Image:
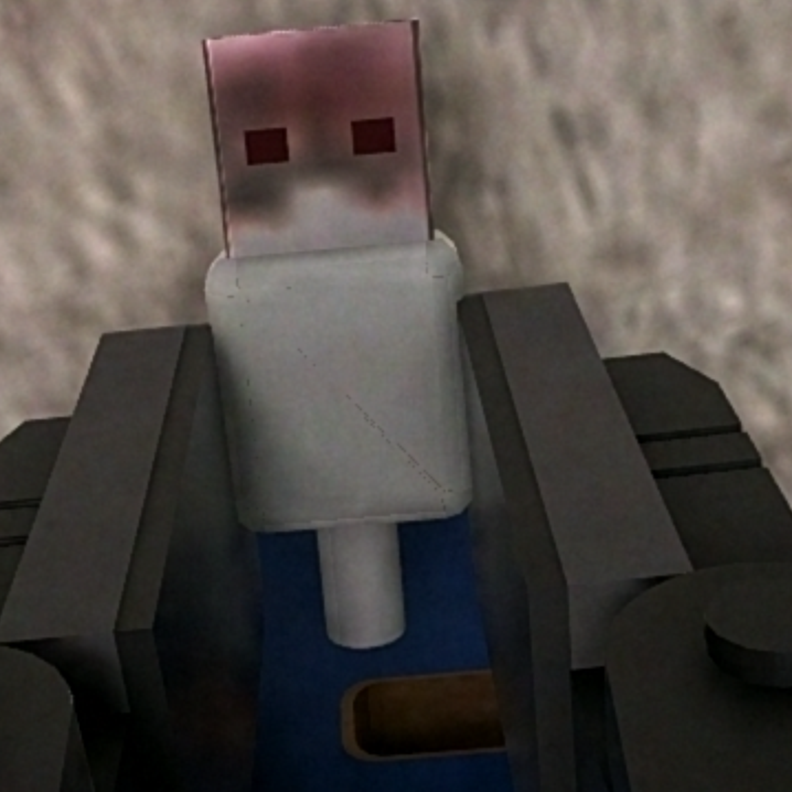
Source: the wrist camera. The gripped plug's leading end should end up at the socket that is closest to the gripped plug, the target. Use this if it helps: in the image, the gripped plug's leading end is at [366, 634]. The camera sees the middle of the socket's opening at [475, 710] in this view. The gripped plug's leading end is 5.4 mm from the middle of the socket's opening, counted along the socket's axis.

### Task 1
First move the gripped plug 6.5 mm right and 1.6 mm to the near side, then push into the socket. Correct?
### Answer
Not yet. Tilt the gripped plug's tail end 13 degrees to the near side, pivoting on its leading end. Then make that move, and guide it straight in.
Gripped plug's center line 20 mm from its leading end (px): [338, 324]
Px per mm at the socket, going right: 15.6
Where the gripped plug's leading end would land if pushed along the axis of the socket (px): [373, 702]
